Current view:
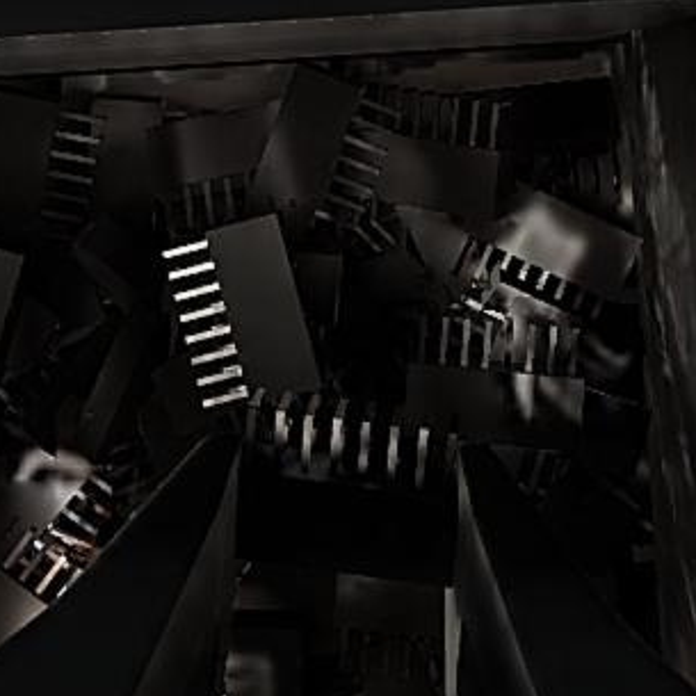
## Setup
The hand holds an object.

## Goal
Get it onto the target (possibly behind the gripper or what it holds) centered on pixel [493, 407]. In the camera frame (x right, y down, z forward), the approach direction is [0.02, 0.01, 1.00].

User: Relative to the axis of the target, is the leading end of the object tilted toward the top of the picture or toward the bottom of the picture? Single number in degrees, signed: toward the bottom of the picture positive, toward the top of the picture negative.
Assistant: -10
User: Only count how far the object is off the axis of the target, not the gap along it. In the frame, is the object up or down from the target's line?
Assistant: It's up from the line in the frame.
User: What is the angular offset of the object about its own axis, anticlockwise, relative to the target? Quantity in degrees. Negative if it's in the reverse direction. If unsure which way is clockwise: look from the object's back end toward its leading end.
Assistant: -1
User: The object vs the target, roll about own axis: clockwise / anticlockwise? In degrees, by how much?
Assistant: clockwise, 1°
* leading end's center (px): (352, 471)
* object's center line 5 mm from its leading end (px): (343, 500)
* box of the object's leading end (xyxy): [237, 387, 464, 554]
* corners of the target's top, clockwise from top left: (407, 362), (585, 378), (579, 453), (401, 436)
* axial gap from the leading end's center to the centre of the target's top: 30 mm
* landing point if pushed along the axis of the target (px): (373, 387)
